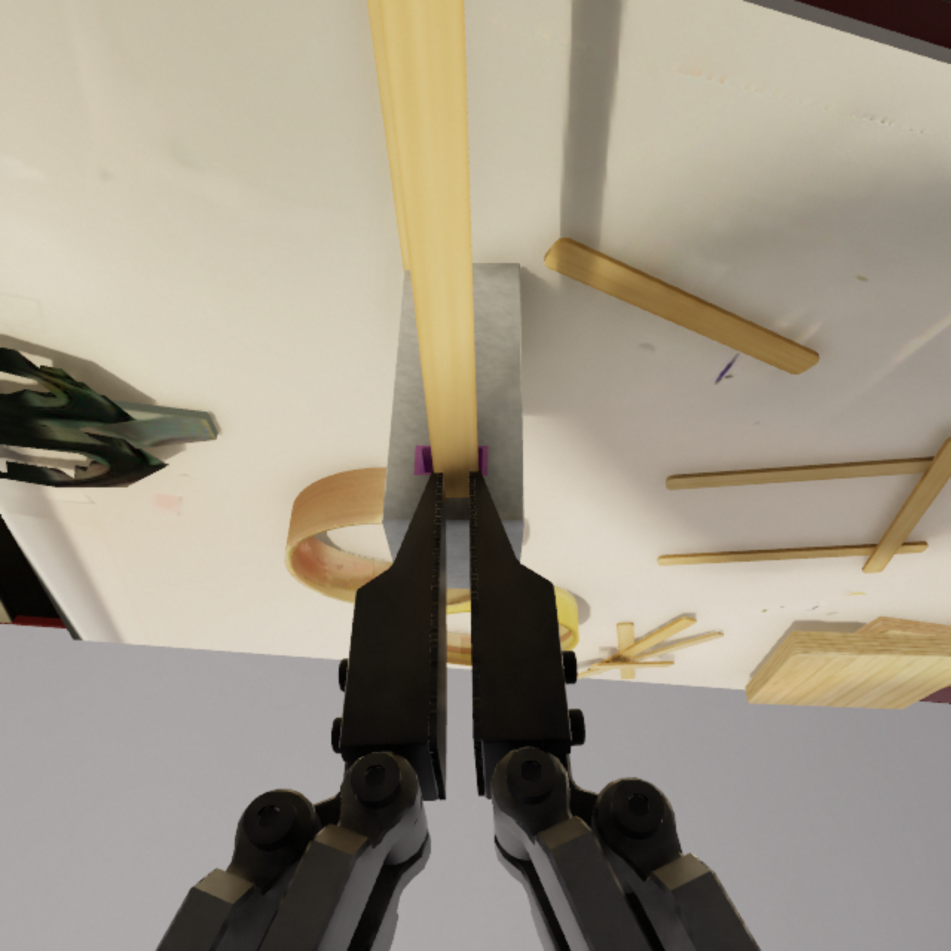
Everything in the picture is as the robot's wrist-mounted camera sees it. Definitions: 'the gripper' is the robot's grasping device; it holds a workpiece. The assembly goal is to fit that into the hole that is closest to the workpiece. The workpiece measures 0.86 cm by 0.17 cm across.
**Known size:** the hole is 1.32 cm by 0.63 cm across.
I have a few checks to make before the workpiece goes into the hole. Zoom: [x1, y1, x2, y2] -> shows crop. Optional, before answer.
[370, 350, 610, 590]
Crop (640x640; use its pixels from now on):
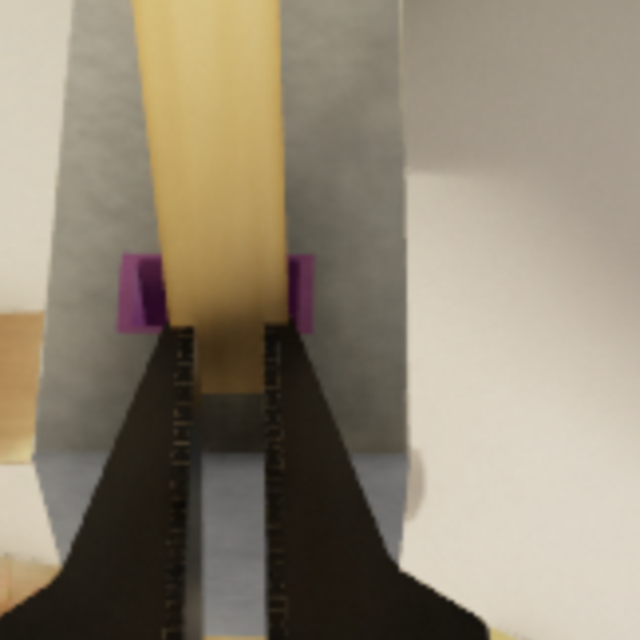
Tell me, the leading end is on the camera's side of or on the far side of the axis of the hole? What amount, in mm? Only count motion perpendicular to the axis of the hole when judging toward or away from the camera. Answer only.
10.0 mm to the camera's side
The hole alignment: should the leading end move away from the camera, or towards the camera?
away
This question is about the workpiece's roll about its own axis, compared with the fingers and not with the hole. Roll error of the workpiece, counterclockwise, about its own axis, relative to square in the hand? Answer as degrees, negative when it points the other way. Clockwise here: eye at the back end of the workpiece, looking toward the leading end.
0
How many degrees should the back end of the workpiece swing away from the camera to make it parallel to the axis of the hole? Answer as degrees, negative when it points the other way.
-4
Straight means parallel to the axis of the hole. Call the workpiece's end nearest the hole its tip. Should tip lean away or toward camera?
away
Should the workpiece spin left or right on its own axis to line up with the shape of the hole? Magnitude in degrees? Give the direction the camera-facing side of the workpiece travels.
2° left
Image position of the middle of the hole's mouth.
(216, 292)
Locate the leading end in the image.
(233, 384)
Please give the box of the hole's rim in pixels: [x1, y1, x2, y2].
[131, 259, 299, 327]
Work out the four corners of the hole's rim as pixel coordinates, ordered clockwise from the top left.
(135, 259), (299, 260), (298, 327), (131, 326)
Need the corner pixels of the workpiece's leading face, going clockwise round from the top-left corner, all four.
(181, 376), (286, 373), (286, 392), (181, 394)
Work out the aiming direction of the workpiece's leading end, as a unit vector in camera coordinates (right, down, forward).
[0.02, 0.57, 0.82]
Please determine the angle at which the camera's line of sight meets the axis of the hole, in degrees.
31
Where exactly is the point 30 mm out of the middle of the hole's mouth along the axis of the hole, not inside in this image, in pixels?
(197, 60)
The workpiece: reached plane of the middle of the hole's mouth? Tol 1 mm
no
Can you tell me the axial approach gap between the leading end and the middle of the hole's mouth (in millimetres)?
2.9
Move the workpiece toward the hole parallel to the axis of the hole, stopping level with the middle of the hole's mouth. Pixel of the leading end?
(235, 402)
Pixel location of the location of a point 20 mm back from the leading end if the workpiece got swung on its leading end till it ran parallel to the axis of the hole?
(224, 242)
